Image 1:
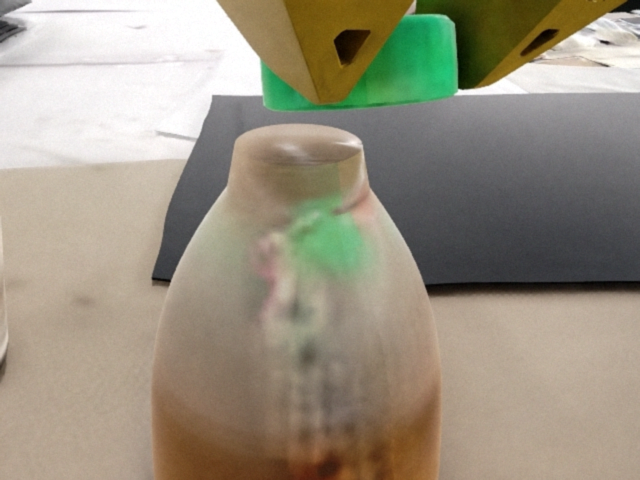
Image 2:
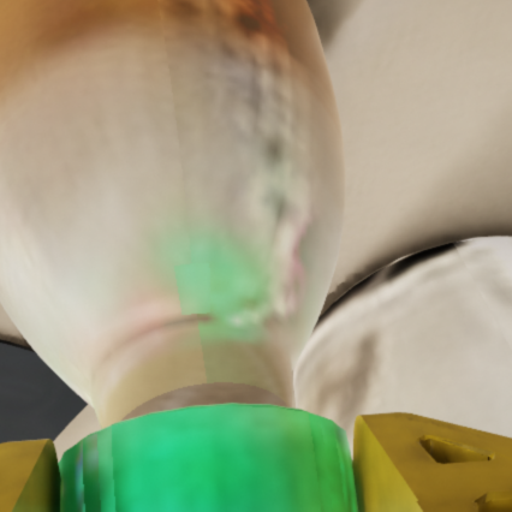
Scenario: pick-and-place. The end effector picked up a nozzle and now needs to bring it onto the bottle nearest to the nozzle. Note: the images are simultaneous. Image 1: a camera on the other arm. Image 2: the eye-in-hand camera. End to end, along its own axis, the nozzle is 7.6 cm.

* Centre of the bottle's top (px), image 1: (298, 142)
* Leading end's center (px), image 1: (359, 102)
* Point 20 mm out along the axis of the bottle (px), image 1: (299, 33)
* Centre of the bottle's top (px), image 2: (201, 437)
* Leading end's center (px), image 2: (203, 453)
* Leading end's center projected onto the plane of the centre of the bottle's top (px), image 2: (189, 372)
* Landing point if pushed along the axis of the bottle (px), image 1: (356, 163)

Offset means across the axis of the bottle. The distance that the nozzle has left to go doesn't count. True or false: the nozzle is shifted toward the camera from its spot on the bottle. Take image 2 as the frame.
True

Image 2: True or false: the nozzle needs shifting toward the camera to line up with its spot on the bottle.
False

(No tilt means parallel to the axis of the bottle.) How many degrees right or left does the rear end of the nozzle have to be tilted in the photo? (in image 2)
5° right.

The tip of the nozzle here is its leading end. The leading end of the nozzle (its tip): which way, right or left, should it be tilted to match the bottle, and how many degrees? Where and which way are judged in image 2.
Left, 5°

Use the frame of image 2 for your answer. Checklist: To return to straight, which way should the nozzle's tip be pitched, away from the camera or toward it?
The tip should be pitched 12° away from the camera.

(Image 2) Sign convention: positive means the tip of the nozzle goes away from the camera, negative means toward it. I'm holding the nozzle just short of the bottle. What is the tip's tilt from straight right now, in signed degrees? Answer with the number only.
-12
